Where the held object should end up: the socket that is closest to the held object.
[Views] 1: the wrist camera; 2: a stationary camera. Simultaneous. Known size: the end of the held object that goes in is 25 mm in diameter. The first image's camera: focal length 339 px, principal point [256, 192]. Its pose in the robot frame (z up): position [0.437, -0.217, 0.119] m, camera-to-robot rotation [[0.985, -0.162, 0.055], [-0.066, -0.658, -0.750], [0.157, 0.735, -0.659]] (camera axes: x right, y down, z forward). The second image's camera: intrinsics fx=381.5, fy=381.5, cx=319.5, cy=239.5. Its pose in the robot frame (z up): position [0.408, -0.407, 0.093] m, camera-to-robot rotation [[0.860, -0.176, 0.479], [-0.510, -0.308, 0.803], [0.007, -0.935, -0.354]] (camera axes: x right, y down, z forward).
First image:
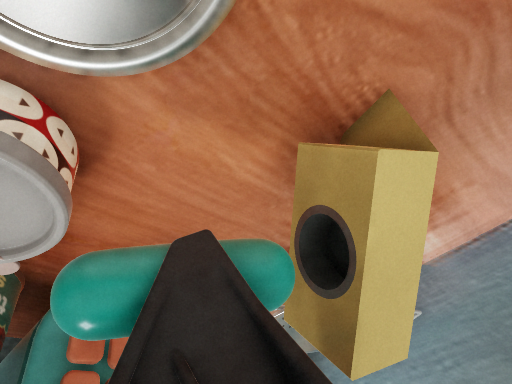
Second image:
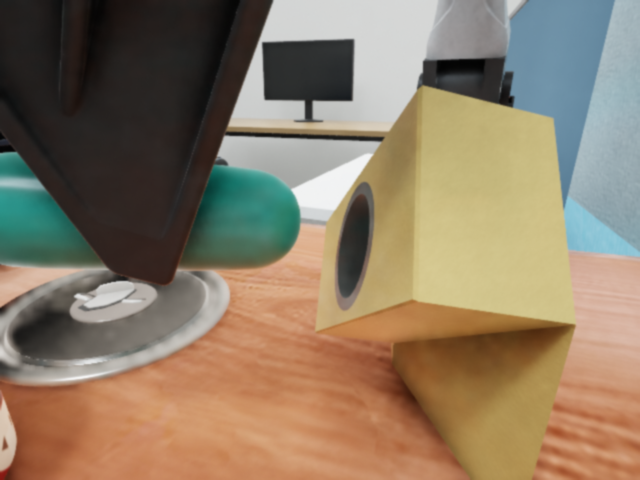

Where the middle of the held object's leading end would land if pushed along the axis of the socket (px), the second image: [357, 231]
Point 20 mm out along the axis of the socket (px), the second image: [278, 233]
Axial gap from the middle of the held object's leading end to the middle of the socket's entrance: 15.5 mm
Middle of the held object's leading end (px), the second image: [299, 221]
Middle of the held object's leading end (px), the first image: [290, 271]
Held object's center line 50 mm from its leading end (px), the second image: [79, 212]
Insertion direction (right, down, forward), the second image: [0.97, 0.16, 0.17]
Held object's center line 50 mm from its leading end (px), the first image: [139, 289]
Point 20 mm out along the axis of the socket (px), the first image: [276, 257]
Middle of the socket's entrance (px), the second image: [351, 245]
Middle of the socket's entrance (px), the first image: [321, 251]

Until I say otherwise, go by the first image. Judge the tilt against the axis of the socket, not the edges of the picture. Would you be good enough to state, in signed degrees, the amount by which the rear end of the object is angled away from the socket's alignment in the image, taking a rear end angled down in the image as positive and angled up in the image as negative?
-2°

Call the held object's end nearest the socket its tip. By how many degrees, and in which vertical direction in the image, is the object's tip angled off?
2° down
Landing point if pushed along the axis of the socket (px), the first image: [325, 265]

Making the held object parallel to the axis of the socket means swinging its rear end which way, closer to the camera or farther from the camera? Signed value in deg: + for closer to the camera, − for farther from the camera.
8

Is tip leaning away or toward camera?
toward
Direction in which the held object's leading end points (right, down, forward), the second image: [0.97, 0.03, 0.24]
